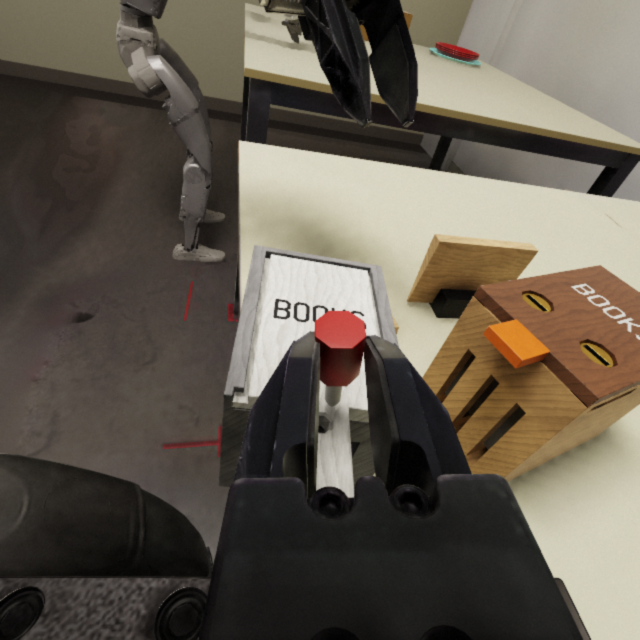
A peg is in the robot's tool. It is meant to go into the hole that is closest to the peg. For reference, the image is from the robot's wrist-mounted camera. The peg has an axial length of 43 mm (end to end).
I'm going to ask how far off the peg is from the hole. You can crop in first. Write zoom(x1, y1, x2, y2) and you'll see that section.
zoom(280, 360, 380, 460)
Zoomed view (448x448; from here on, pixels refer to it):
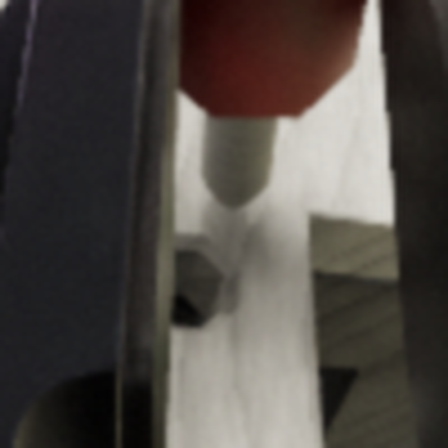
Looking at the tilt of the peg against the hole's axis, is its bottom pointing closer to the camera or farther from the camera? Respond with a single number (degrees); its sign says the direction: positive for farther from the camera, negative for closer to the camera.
7.0
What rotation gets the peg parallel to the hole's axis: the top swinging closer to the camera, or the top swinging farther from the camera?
farther
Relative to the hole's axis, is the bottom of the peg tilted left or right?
right
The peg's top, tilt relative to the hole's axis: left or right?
left
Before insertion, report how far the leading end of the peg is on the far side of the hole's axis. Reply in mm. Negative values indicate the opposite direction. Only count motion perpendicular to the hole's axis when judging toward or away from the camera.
7.5
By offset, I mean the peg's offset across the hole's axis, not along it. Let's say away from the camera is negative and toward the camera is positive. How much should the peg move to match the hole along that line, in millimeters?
+7.5 mm
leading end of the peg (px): [232, 194]
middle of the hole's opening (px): [185, 280]
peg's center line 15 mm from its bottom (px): [243, 95]
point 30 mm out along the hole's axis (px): [271, 55]
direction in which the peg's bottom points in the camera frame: [-0.03, 0.68, 0.73]
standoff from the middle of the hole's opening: 3.2 mm
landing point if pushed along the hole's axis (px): [224, 215]
